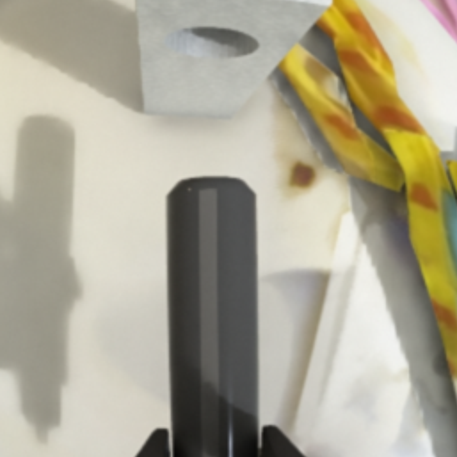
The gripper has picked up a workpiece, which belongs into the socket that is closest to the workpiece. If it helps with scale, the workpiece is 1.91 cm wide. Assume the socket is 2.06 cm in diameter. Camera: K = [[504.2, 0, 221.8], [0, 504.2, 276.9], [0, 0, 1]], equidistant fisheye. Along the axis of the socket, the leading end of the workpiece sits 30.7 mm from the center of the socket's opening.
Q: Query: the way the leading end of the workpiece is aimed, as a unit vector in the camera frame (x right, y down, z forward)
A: [-0.02, -1.00, -0.02]
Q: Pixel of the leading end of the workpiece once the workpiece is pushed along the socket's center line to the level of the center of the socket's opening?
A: (218, 44)
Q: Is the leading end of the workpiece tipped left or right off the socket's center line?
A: left
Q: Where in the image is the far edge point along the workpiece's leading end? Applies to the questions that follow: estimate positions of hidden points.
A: (210, 188)
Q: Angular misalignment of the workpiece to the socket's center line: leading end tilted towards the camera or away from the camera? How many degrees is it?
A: 6° away
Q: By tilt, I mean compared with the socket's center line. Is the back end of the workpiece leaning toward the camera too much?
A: Yes
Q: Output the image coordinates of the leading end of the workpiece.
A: (211, 182)
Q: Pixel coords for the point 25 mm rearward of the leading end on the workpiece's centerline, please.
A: (212, 300)
